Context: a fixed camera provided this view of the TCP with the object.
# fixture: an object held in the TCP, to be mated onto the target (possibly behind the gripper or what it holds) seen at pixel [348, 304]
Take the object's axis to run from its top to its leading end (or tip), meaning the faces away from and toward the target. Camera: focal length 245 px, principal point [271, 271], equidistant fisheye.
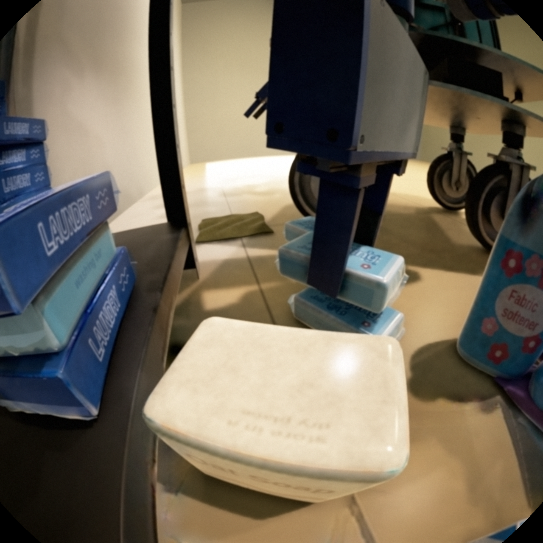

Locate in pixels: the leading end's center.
[339, 280]

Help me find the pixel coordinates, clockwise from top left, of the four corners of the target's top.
[293, 294], [325, 275], [404, 313], [380, 342]

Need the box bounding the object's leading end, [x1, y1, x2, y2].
[279, 256, 398, 315]

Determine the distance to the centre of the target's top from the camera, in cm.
22.6 cm

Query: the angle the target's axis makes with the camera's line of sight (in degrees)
53 degrees

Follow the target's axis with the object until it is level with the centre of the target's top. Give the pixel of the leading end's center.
[336, 302]

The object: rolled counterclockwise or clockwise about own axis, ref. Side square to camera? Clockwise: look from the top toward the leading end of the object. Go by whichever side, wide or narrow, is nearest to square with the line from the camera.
clockwise

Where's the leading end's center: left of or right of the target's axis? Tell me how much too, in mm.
left, 11 mm

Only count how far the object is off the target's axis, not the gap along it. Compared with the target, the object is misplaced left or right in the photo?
Left

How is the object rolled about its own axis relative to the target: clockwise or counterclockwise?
counterclockwise

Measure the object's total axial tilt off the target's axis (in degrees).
0 degrees
